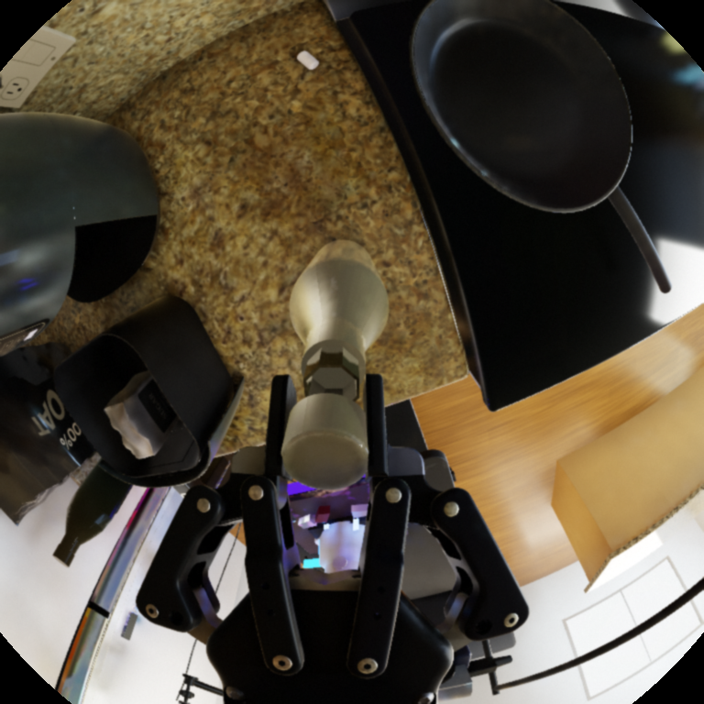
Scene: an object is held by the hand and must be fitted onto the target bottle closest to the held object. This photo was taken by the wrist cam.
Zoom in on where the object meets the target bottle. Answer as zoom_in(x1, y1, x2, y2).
zoom_in(210, 300, 390, 480)
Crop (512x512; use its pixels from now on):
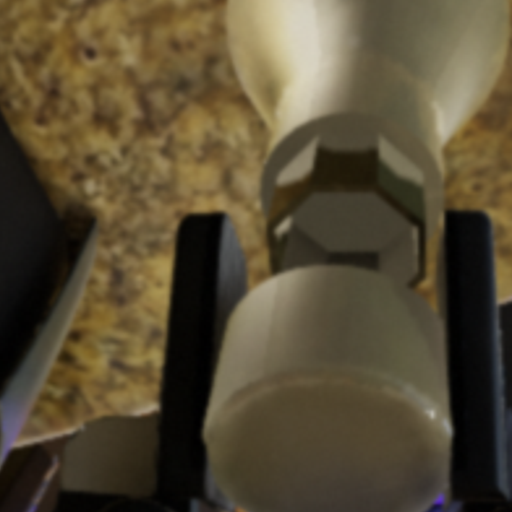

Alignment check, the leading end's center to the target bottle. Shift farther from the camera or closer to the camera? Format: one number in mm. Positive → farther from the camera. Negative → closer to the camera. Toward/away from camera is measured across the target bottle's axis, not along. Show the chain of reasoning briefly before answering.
Leading end at [336, 359], target bottle at [346, 252]
Gap along the axis ≈ 19.0 mm
Pushed straight on, it lands at [343, 280]
Its miss has a component of 28.0 px farther from the camera
Scale that way ≈ 5.51 px/mm
Offset = 28.0 / 5.51 = 5.1 mm
Answer: -5.1
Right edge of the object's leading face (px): [450, 368]
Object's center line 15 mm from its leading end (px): [330, 437]
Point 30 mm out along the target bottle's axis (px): [335, 385]
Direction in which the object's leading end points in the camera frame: [-0.01, -0.43, 0.90]
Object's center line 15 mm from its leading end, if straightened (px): [330, 437]
